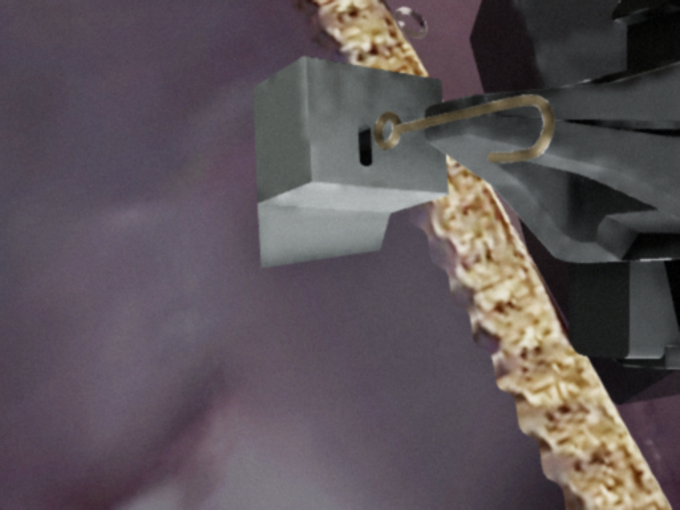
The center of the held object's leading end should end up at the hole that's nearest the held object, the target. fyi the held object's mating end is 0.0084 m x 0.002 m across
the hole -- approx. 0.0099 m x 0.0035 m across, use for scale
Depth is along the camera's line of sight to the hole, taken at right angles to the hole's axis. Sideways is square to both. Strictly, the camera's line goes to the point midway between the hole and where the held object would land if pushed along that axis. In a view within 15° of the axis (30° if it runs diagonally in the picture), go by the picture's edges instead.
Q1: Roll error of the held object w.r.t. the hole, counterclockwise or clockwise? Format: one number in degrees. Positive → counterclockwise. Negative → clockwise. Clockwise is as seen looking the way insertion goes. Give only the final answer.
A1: -2

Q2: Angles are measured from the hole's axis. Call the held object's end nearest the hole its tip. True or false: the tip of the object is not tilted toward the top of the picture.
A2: False

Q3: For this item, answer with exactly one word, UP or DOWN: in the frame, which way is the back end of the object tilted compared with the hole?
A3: DOWN

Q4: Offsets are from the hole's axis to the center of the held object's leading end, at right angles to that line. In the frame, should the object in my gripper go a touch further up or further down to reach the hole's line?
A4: down

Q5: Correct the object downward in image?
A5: Yes

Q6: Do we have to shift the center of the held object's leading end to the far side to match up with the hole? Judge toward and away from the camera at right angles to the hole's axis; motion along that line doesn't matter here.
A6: yes
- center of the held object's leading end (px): (375, 132)
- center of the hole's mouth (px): (365, 144)
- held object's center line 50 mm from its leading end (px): (552, 102)
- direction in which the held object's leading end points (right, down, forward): [-0.59, 0.00, 0.81]
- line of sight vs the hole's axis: 38°
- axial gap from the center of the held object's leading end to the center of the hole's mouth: 7 mm
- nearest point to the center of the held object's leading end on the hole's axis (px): (381, 137)
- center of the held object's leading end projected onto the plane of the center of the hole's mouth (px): (358, 139)
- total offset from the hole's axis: 2 mm
